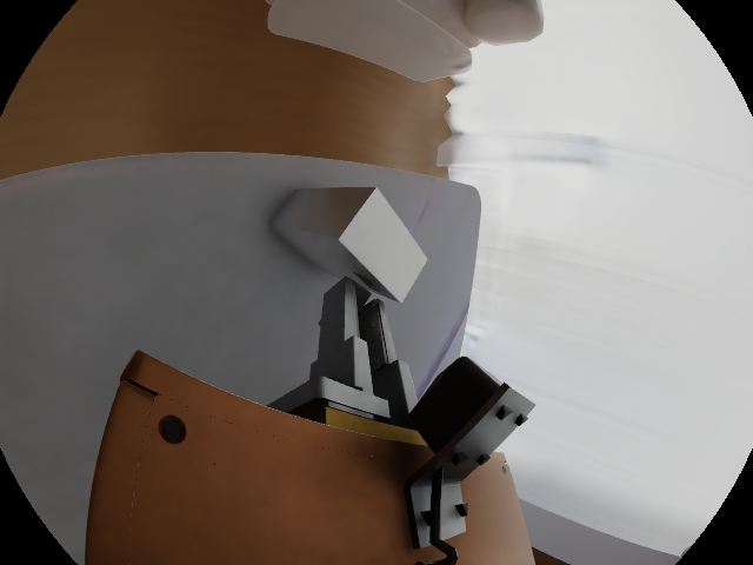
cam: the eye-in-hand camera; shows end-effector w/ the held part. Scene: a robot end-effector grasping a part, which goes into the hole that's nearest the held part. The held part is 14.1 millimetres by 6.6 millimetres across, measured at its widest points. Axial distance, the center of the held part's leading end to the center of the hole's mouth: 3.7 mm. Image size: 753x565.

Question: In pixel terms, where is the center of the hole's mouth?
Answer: (367, 282)

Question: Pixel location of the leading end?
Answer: (361, 286)

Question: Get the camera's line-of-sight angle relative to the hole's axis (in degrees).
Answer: 78 degrees

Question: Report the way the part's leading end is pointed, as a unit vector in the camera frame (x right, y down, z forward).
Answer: [0.56, -0.83, 0.06]

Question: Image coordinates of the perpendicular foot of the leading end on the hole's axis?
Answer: (364, 288)

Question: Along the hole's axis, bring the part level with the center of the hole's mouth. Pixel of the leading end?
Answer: (365, 280)

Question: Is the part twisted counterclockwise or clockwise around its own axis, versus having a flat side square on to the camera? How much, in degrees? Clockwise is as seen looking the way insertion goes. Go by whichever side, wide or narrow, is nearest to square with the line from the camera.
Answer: Clockwise, 33 degrees

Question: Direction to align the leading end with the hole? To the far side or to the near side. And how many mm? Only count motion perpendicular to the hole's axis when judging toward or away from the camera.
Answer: Unclear from this view: probably between 3 mm to the near side and 10 mm to the far side. A closer look or another angle would help.

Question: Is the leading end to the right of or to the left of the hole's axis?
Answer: Left

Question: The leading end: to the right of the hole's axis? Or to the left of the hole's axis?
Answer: Left

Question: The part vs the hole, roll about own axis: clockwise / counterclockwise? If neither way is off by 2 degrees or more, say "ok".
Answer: Counterclockwise

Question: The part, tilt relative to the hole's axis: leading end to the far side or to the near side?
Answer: Near side

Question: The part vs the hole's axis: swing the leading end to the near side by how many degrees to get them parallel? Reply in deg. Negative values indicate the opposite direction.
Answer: -9
